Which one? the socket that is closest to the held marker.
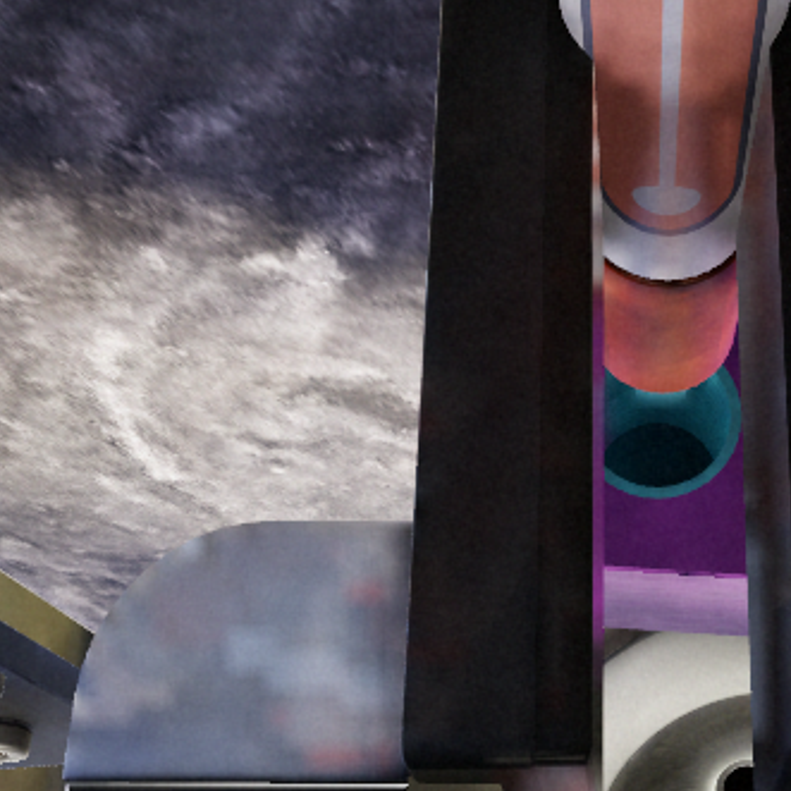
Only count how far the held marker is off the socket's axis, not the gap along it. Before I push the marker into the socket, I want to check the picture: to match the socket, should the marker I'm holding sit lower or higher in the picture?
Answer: lower
